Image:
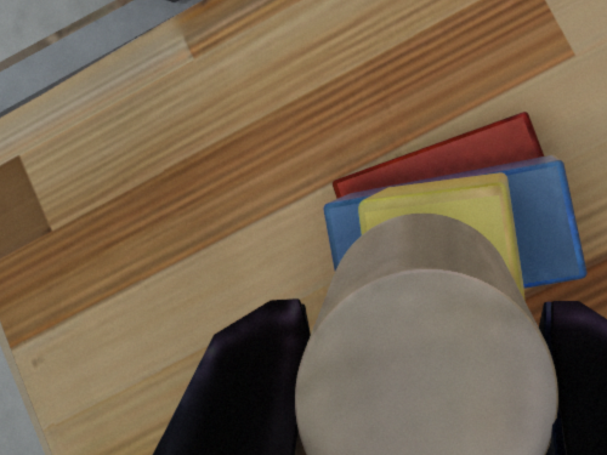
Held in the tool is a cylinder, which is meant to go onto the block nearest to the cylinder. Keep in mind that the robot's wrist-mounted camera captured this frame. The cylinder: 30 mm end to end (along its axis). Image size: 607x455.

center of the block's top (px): (439, 266)
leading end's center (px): (422, 305)
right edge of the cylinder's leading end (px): (515, 303)
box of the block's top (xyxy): [355, 183, 527, 348]
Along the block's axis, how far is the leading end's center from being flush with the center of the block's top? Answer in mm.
Hard to tell when looking along the axis: probably 21 to 35 mm. A look from the side would help.
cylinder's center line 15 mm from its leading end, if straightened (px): (406, 336)
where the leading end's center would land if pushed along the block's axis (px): (442, 264)
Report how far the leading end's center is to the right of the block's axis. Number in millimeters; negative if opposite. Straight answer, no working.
1
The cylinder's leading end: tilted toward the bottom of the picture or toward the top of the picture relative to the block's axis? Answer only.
up
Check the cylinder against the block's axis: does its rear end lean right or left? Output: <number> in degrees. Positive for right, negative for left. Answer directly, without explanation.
9
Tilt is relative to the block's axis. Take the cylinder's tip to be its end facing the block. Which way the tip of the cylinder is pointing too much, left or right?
It points too much to the left.
